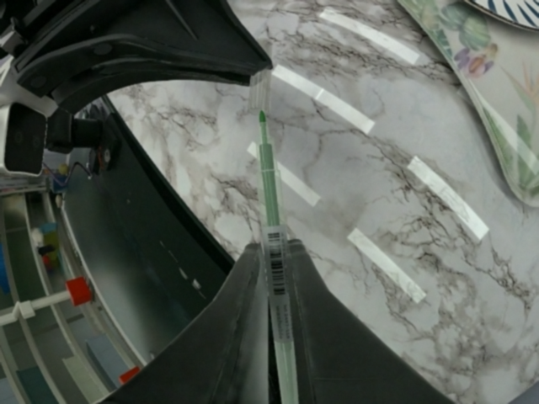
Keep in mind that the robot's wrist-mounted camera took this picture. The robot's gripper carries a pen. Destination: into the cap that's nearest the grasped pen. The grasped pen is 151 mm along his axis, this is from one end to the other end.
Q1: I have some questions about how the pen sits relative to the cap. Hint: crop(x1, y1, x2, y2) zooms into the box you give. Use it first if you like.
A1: crop(210, 60, 310, 160)
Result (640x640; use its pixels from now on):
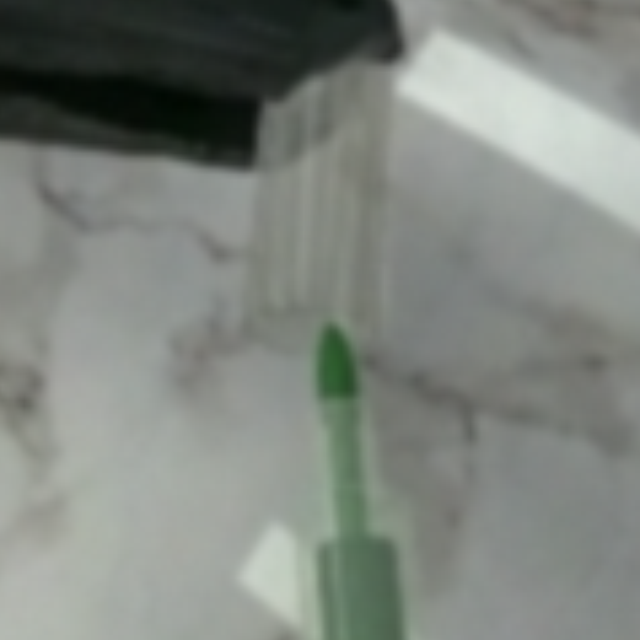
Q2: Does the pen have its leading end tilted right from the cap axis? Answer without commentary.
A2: No
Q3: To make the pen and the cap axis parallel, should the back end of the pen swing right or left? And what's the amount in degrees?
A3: 8.6° left
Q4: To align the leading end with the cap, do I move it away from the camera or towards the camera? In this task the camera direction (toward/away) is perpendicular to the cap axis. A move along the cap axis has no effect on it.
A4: Away
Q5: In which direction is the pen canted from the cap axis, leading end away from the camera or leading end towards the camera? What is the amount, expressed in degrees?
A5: 5.0° away
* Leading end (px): [331, 322]
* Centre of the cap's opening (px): [310, 333]
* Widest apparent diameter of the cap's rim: 118 px
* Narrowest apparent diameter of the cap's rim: 40 px
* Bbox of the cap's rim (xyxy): [251, 312, 369, 352]
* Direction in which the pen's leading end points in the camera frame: [-0.10, -0.99, 0.05]
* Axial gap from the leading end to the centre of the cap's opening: 2 mm
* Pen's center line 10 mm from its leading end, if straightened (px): [322, 464]
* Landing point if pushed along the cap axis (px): [333, 289]
